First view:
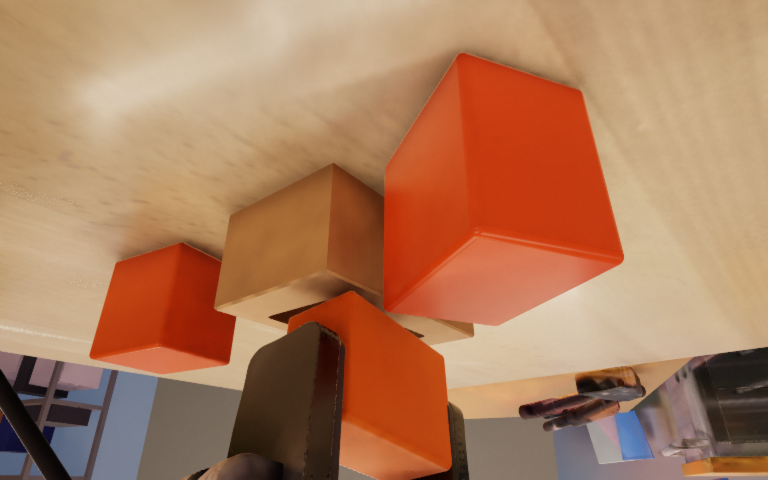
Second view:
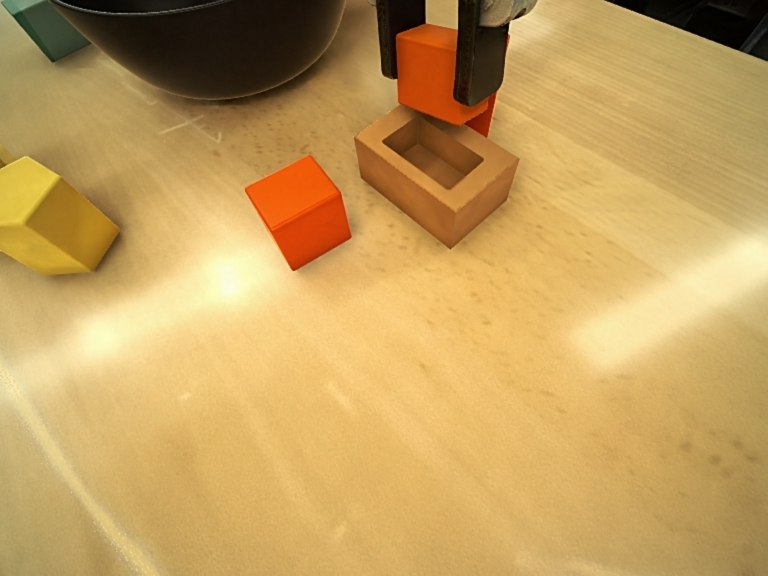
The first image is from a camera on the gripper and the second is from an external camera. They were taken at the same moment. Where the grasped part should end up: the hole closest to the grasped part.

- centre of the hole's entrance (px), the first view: [351, 327]
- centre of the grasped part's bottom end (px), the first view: [371, 337]
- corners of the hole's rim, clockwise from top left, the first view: [265, 317], [329, 298], [427, 336], [367, 348]
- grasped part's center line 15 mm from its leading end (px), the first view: [369, 396]
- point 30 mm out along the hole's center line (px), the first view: [347, 443]
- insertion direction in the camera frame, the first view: [0.00, -0.89, 0.46]
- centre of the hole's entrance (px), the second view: [432, 150]
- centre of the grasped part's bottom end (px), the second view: [441, 107]
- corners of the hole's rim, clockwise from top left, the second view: [380, 141], [417, 115], [486, 159], [448, 190]
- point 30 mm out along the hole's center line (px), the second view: [435, 88]
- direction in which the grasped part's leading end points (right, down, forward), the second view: [0.10, 0.67, 0.74]
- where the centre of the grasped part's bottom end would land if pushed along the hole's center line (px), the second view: [440, 121]
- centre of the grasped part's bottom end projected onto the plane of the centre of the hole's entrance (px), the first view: [372, 307]
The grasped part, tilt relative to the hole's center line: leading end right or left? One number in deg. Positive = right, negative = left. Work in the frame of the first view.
1
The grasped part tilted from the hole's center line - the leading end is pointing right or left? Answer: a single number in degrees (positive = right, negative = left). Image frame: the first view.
1
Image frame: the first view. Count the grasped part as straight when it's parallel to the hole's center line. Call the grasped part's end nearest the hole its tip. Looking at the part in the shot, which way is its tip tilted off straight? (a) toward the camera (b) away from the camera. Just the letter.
b
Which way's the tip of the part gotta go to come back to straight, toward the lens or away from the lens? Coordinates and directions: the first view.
Toward
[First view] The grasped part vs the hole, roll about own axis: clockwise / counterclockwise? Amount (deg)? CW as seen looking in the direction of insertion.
0°
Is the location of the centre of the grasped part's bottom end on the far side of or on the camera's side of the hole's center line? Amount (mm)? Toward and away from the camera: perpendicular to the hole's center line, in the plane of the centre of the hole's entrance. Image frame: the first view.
camera's side, 18 mm
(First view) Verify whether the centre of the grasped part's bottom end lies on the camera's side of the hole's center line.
yes
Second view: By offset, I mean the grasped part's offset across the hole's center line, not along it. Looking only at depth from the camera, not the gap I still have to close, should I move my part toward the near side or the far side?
Toward the near side.
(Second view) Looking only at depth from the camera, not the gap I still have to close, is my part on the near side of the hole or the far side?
It's on the far side.
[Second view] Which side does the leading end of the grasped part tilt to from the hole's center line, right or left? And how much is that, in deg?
right, 3°
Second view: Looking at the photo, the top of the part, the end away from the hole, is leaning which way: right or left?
left
